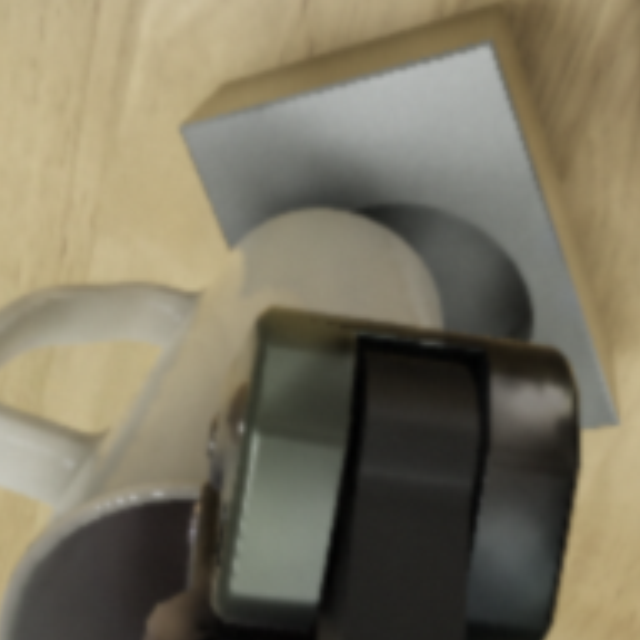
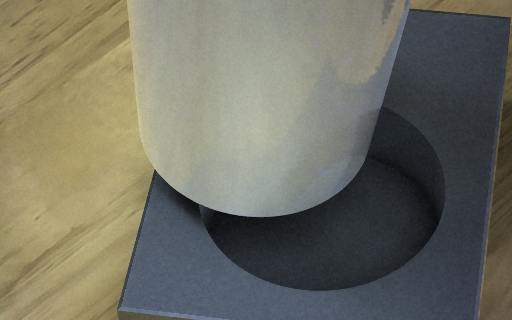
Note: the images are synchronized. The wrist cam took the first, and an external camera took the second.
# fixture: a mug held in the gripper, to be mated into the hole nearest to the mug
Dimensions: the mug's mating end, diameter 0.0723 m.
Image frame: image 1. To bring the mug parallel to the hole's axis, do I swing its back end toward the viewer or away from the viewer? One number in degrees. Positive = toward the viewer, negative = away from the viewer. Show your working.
Leading end at [327, 311]
10 mm back along its center line: [323, 329]
If it were straight, that would be at [319, 331]
The difference has a component of 2.4 px toward the viewer
At about 2.87 px/mm, that's 2.4 / 2.87 = 0.8 mm
Its back end leans asin(0.8 / 10) = 5° that way, so its leading end points away from the viewer
Final answer: -5

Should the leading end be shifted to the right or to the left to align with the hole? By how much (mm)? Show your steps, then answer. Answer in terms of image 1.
Leading end at [327, 311], hole at [411, 311]
Gap along the axis ≈ 10.9 mm
Pushed straight in, it lands at [335, 292]
Its miss has a component of 78.0 px to the left
Scale that way ≈ 3.26 px/mm
Offset = 78.0 / 3.26 = 23.9 mm
Final answer: right, 23.9 mm

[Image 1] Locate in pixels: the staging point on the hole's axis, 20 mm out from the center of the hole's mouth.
[401, 350]

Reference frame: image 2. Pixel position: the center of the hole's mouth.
[321, 188]

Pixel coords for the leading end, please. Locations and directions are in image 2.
[254, 128]

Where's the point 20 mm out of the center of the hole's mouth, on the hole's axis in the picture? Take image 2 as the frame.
[319, 145]

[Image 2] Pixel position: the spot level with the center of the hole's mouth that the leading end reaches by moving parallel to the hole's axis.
[256, 151]

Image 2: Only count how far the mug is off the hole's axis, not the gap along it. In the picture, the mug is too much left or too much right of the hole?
Too much left

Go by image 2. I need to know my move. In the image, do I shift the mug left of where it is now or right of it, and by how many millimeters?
Right of it, 18.5 mm

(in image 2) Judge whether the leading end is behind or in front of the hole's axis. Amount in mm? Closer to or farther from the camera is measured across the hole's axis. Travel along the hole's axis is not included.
behind, 15.5 mm
